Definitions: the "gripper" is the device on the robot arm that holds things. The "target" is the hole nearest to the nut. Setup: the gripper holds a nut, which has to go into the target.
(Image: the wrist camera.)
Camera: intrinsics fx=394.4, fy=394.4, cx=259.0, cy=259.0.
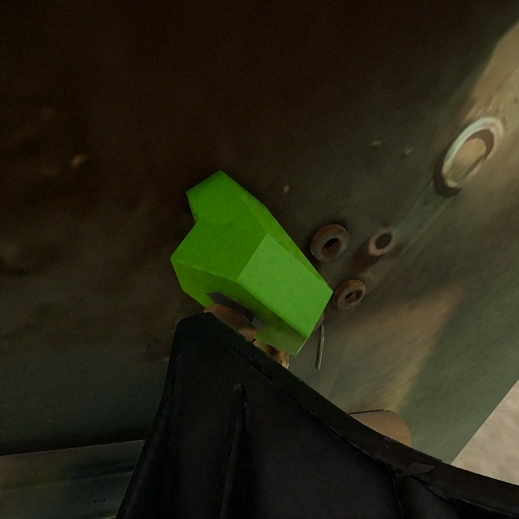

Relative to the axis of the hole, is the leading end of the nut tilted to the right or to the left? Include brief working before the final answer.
Leading end at [232, 315]
10 mm back along its center line: [218, 342]
If it were straight, that would be at [216, 341]
The difference has a component of 2.4 px to the right
At about 3.05 px/mm, that's 2.4 / 3.05 = 0.8 mm
Its rear end leans asin(0.8 / 10) = 5° that way, so its leading end points to the left
So: Left
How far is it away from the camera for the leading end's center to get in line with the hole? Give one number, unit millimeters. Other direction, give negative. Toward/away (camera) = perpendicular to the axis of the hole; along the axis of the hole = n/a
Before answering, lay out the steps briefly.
Leading end at [232, 315], hole at [236, 311]
Gap along the axis ≈ 2.5 mm
Pushed straight in, it lands at [236, 309]
Its miss has a component of 1.3 px nearer to the camera
Scale that way ≈ 0.71 px/mm
Offset = 1.3 / 0.71 = 1.8 mm
So: +1.8
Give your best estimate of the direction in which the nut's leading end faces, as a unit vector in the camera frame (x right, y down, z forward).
[0.43, -0.82, 0.38]
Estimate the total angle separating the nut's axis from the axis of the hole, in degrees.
5°
